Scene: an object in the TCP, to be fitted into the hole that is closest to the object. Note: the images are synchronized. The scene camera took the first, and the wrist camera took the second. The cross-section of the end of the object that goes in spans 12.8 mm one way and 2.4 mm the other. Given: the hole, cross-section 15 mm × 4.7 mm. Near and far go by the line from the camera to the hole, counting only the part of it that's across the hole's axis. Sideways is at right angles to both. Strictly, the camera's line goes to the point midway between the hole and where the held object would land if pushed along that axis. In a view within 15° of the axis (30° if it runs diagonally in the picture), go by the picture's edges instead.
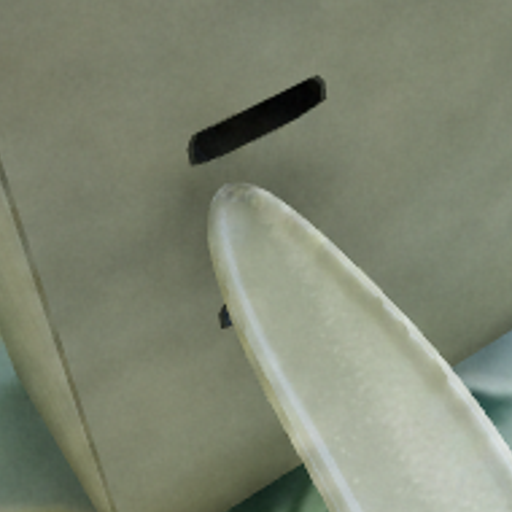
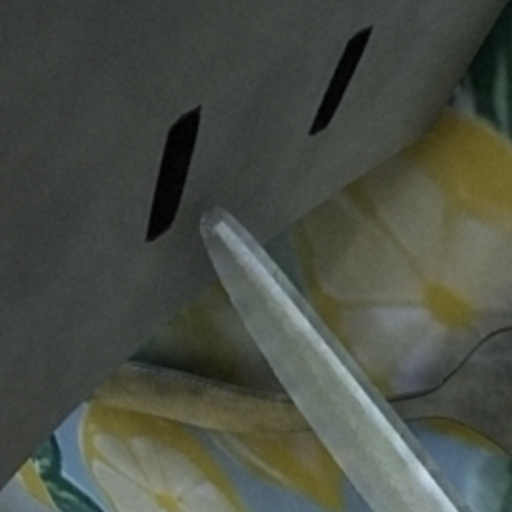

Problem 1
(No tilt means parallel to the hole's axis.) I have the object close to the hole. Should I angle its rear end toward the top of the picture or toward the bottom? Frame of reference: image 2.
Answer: Top
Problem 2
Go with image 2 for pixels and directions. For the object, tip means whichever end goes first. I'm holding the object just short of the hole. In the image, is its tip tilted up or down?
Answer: Up
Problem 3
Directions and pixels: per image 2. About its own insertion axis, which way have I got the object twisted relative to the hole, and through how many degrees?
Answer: Counterclockwise, through 8 degrees.
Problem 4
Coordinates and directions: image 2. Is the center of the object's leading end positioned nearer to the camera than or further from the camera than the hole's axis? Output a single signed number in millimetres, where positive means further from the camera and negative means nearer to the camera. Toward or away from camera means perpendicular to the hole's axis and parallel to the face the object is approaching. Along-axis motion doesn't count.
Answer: 7.0
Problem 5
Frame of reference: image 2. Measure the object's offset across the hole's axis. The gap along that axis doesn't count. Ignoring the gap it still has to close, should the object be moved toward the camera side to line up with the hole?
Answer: Yes
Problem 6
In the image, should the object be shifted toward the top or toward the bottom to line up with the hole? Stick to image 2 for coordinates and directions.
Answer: Toward the top
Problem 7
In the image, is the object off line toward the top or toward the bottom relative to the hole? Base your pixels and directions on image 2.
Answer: Toward the bottom
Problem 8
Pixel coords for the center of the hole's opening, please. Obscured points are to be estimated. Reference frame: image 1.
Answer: (258, 121)
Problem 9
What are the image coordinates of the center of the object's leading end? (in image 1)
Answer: (225, 188)
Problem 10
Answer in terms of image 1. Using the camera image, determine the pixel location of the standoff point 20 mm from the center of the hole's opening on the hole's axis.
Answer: (365, 246)
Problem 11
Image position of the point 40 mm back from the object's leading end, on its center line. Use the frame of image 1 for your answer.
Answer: (392, 451)
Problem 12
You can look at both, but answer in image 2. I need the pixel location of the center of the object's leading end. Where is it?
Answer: (204, 214)
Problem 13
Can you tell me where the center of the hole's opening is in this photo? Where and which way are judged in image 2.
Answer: (172, 176)
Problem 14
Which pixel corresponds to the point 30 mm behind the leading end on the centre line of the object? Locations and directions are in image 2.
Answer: (353, 420)
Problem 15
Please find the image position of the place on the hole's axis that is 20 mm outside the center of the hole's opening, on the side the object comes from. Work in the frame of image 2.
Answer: (305, 279)
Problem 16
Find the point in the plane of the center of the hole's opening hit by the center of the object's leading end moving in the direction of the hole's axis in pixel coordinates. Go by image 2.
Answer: (188, 201)
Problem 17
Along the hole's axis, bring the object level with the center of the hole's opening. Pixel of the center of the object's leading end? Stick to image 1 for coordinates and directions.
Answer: (213, 172)
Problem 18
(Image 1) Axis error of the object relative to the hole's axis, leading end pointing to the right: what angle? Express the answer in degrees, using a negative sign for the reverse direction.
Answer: 4
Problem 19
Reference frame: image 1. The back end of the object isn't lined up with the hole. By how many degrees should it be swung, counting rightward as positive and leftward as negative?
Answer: +4°
